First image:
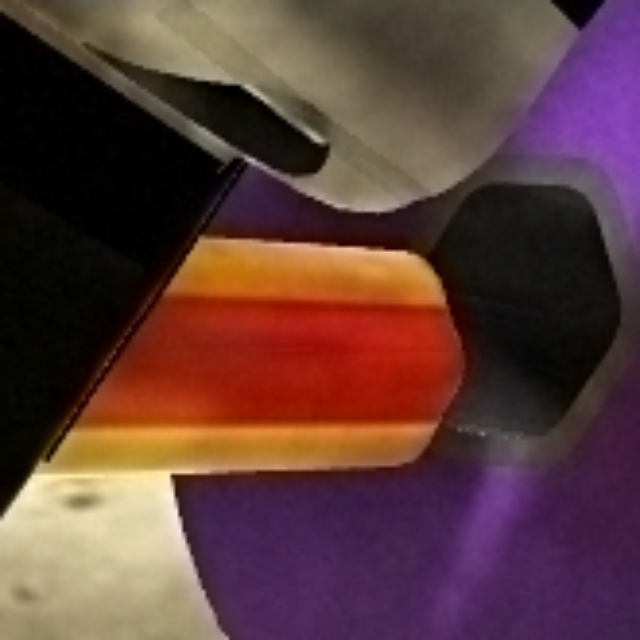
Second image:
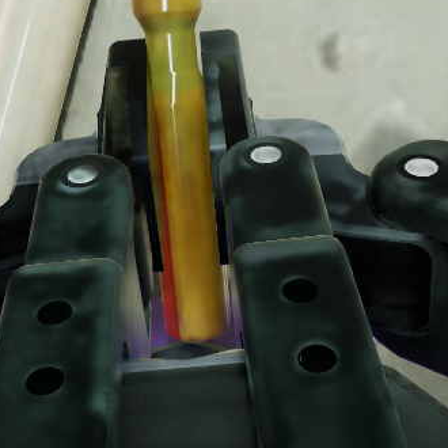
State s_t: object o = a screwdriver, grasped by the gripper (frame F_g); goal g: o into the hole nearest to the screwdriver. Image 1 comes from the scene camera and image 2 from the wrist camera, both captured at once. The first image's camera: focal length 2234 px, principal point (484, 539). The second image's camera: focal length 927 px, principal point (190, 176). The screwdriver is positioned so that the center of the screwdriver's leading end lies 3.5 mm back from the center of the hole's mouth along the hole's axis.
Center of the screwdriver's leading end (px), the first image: (393, 356)
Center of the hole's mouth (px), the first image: (509, 309)
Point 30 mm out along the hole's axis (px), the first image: (54, 205)
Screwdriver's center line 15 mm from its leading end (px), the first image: (167, 353)
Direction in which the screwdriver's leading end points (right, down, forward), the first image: [0.68, -0.05, 0.73]
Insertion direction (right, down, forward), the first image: [0.64, 0.07, 0.76]
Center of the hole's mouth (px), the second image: (184, 364)
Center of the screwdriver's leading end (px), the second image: (198, 332)
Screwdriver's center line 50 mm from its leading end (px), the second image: (170, 47)
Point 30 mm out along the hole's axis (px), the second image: (168, 203)
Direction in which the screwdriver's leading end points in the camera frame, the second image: [0.09, 0.97, 0.22]
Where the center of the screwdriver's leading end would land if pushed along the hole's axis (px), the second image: (200, 349)
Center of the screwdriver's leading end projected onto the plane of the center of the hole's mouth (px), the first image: (438, 365)
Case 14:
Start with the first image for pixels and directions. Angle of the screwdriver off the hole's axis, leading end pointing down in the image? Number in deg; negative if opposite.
-7.2
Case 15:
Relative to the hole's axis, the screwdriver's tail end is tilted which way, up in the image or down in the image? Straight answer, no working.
Down
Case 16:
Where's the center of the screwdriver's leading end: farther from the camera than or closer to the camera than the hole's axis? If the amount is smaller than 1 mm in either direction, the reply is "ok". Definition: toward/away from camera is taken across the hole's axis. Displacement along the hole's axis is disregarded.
Farther
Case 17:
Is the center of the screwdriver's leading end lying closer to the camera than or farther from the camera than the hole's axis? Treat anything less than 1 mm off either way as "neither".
Farther
